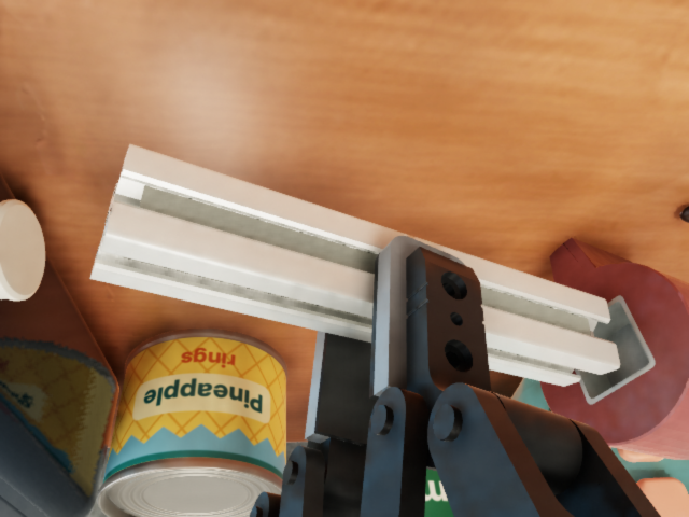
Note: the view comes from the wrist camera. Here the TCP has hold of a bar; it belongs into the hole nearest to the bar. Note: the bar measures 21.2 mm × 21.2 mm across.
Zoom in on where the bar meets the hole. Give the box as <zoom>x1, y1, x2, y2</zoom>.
<zoom>429, 210, 689, 470</zoom>
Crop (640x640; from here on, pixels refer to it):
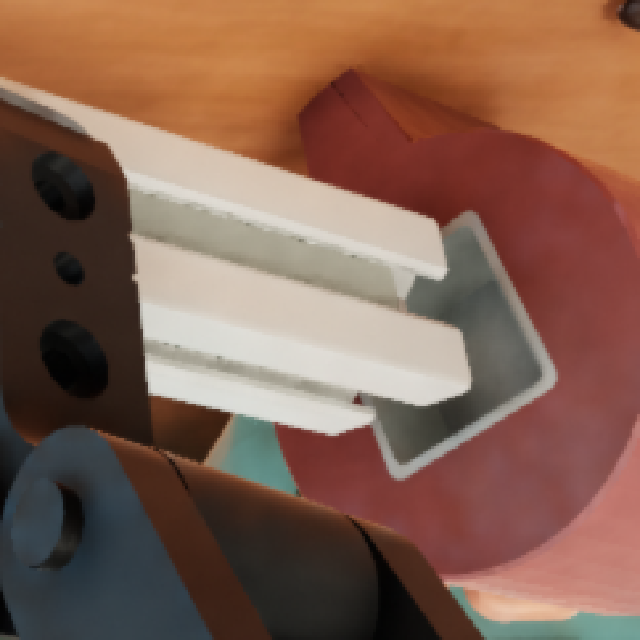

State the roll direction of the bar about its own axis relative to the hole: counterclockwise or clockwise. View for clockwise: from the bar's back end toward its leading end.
Clockwise

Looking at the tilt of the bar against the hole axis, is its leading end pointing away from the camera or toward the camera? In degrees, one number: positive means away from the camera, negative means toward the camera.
1

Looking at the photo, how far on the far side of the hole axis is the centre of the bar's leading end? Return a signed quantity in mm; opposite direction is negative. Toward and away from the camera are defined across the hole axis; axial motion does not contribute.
-2.1

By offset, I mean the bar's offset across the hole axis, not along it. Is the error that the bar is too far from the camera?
No

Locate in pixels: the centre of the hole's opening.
(433,344)

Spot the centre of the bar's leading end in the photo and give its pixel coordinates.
(379,328)

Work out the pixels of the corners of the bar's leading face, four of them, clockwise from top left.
(298,275), (435,214), (473,390), (325,437)

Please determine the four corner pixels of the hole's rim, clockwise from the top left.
(338,316), (468,220), (546,377), (398,469)

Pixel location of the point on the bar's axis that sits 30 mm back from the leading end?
(187,275)

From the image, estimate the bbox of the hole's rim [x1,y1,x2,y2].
[338, 220, 546, 469]

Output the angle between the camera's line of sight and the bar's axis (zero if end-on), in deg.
42°

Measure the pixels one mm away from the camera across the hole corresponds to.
6.8

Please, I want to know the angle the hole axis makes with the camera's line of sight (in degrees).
41°

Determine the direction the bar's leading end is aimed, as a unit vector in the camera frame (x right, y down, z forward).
[0.88, 0.25, 0.41]

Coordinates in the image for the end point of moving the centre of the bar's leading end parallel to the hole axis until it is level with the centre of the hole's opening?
(447,348)

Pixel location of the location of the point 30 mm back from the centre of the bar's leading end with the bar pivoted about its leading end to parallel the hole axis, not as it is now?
(187,270)

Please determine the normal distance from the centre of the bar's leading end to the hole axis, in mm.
2.1 mm
